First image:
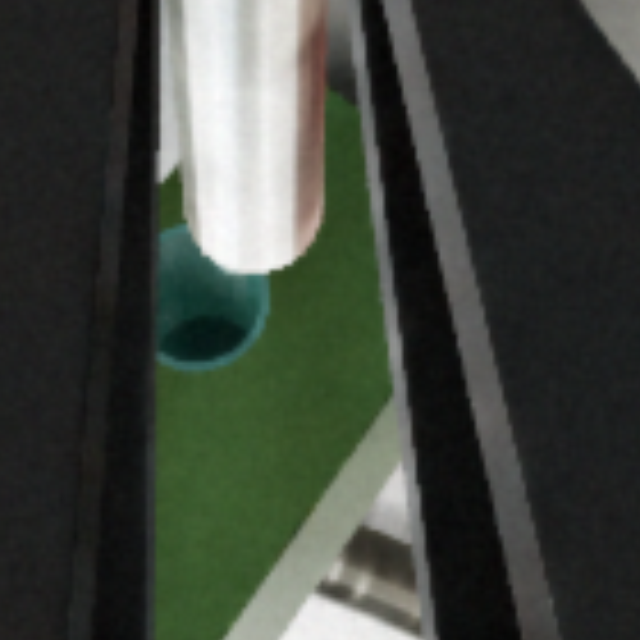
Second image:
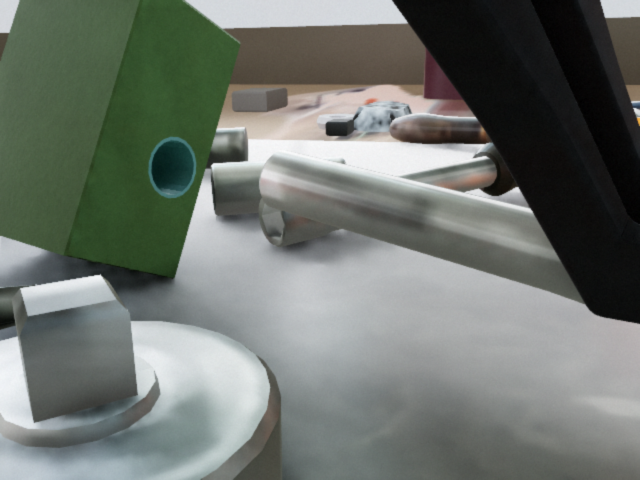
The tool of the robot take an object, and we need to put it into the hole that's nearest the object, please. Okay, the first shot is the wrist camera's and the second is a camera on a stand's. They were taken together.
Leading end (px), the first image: (253, 212)
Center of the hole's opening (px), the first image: (197, 295)
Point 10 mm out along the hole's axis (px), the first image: (193, 267)
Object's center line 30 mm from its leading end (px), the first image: (248, 47)
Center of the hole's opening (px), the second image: (173, 167)
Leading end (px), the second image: (273, 177)
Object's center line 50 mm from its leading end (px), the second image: (499, 238)
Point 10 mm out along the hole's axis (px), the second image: (199, 171)
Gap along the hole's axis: 41 mm
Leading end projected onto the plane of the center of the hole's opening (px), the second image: (148, 160)
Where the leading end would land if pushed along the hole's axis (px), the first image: (259, 337)
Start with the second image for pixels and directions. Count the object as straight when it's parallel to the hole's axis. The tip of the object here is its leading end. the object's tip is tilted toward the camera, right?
yes
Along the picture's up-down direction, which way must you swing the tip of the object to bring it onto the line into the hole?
Downward
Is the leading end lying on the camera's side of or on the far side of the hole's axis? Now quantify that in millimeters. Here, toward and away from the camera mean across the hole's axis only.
Camera's side, 8 mm
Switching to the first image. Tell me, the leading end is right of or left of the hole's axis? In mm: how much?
Right, 6 mm
